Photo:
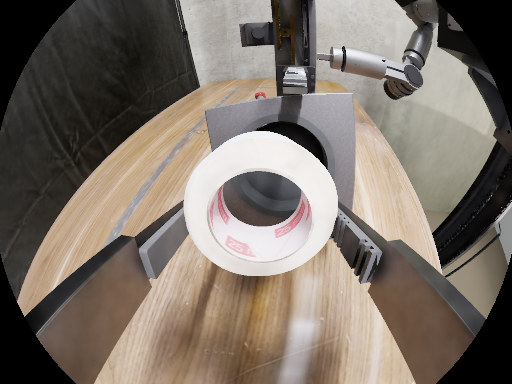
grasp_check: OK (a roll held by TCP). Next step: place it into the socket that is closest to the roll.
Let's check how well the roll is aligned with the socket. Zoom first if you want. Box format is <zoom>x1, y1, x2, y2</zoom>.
<zoom>180, 100, 380, 300</zoom>
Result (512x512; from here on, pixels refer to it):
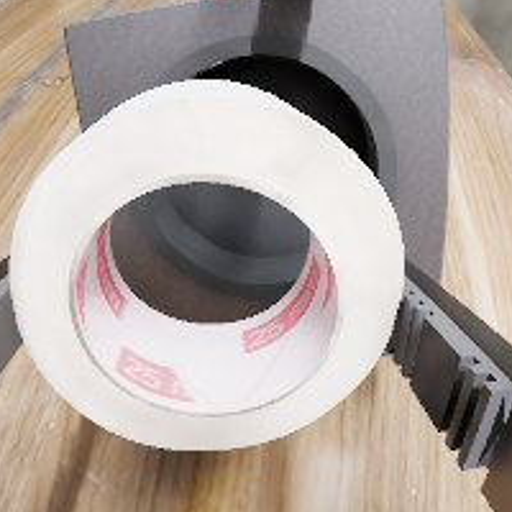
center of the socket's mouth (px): (257, 177)
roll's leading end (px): (203, 237)
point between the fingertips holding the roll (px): (208, 273)
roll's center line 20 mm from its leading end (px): (202, 283)
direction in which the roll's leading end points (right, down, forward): [0.03, -0.40, 0.92]
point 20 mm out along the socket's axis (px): (251, 201)
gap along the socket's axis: 33.9 mm
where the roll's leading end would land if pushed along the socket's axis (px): (225, 189)
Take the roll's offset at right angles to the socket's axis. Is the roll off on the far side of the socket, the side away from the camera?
Yes
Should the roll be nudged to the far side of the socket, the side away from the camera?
No
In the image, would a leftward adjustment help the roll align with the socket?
No
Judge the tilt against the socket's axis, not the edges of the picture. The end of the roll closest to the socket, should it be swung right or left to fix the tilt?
It should be swung right.
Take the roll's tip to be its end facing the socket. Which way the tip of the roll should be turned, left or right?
It should be turned to the right.
